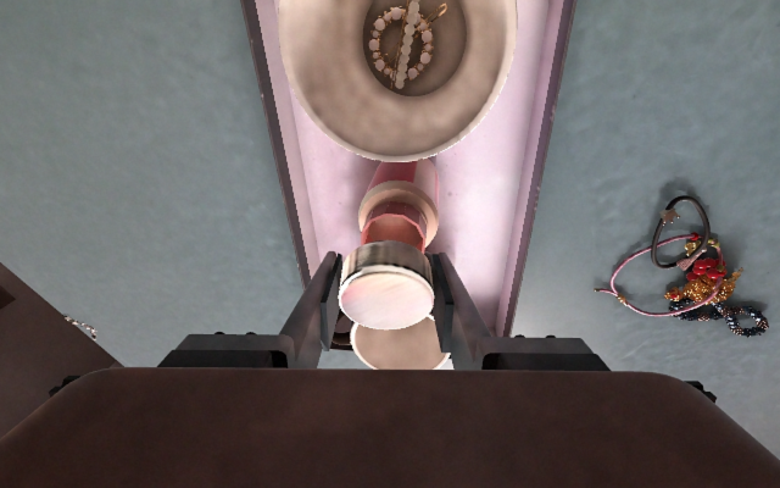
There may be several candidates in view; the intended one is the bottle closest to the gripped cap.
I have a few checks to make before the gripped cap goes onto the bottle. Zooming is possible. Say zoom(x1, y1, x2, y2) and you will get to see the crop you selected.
zoom(300, 190, 470, 360)
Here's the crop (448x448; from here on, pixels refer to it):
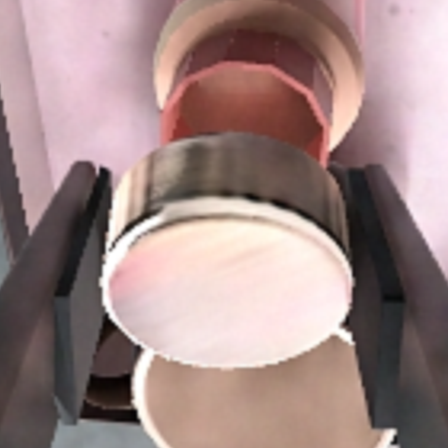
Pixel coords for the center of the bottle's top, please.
(243, 139)
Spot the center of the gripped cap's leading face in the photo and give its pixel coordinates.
(228, 213)
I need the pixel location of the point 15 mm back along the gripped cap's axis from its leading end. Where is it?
(227, 281)
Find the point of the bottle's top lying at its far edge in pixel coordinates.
(228, 208)
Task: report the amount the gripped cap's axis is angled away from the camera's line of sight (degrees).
47.9°
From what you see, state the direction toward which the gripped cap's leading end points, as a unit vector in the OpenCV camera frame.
[0.01, -0.69, 0.73]
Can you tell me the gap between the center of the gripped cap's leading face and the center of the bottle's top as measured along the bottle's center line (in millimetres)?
26 mm
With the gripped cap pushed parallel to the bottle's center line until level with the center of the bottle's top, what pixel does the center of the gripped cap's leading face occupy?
(245, 137)
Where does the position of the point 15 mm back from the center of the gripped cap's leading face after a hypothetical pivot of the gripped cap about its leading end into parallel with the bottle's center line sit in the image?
(216, 267)
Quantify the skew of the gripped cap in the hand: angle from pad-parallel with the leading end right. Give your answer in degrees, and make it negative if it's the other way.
+0.1
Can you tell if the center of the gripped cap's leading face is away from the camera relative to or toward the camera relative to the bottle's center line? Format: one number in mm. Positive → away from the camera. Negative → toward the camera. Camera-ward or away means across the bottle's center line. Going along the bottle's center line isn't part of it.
0
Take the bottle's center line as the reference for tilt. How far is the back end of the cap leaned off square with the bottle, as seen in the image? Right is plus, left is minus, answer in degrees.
8.7°
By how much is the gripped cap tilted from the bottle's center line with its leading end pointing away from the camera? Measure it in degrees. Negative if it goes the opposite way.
-10.8
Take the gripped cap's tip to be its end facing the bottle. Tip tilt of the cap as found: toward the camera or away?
As found, the tip is tilted 10.8° toward the camera.
